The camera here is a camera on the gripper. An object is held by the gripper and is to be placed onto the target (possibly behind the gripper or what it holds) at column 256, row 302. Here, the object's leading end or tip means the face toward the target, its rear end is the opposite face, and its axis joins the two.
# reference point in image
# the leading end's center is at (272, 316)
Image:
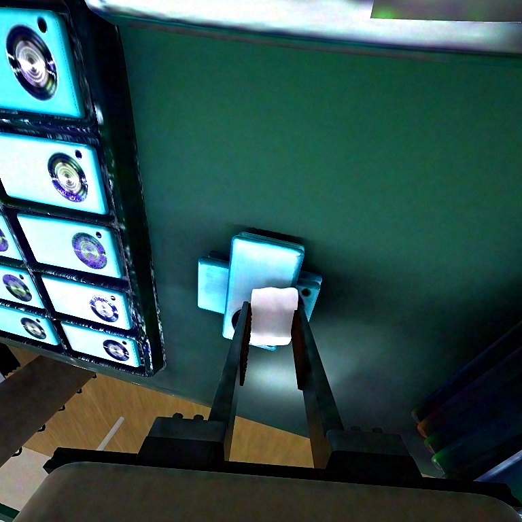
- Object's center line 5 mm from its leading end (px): (272, 321)
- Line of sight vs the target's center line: 38.4°
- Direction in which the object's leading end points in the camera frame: [0.04, -0.49, 0.87]
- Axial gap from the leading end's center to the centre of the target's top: 11.0 mm
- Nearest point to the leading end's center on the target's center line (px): (253, 310)
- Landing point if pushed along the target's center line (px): (274, 308)
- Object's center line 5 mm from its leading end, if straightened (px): (272, 321)
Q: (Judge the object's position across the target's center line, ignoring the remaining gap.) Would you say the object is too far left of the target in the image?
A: No
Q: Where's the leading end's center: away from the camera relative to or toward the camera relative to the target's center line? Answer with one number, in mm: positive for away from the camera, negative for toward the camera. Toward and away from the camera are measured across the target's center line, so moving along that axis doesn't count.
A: +0.5
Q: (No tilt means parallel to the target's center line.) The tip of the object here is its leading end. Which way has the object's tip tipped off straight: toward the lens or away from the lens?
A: Toward the lens, by 2.8°.
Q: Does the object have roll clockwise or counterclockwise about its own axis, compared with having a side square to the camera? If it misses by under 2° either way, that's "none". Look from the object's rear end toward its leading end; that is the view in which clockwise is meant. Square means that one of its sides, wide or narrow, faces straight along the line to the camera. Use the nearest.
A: Clockwise
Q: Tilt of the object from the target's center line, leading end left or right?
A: Left
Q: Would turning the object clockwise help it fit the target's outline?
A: Yes.
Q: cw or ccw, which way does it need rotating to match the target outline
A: cw
